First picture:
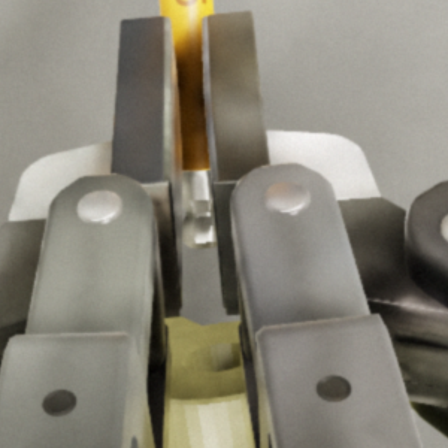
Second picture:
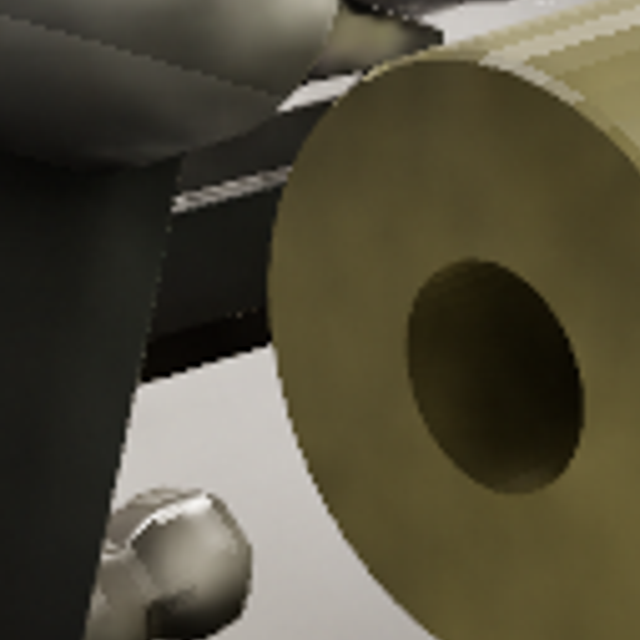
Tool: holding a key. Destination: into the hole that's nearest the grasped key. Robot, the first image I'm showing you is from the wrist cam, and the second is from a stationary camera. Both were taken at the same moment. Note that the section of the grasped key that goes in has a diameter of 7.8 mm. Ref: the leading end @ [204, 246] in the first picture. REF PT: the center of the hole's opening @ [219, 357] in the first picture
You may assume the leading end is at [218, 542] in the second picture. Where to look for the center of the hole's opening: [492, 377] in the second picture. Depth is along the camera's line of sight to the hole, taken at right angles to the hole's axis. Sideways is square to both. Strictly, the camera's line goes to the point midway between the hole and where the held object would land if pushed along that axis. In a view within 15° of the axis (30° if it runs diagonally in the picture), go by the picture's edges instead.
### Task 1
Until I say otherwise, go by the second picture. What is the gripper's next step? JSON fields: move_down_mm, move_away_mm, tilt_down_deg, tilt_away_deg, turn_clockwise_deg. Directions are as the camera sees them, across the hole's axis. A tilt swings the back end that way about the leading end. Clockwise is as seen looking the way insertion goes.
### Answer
{"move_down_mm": -1.9, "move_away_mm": -0.9, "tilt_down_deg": -4, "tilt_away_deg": -6, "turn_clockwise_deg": 0}
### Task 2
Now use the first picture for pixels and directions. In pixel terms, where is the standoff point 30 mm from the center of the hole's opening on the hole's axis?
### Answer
[186, 154]
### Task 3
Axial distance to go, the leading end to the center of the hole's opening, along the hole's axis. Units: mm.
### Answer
15.9 mm
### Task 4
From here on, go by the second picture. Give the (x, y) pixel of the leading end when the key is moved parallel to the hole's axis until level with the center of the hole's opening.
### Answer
[496, 422]
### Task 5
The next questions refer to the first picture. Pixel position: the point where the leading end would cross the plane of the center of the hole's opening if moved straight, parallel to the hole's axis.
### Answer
[221, 351]
